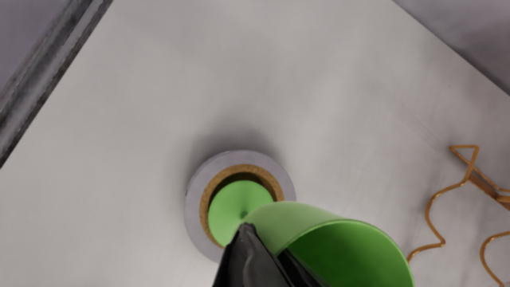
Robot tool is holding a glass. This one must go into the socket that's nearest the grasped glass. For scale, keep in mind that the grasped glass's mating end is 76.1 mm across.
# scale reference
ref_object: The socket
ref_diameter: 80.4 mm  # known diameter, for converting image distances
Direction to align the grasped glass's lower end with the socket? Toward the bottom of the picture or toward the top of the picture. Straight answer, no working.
up

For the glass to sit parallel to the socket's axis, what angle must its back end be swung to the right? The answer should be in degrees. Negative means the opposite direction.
-1
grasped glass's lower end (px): (242, 214)
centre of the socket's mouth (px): (244, 207)
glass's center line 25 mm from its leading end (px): (248, 221)
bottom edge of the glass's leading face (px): (242, 249)
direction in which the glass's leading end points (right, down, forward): [-0.29, 0.04, 0.96]

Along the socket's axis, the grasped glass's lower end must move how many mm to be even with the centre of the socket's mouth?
Can't tell exactly from this far: about 0 to 9 mm. A closer look would help.
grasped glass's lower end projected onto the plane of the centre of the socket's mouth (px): (242, 213)
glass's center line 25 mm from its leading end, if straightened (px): (248, 221)
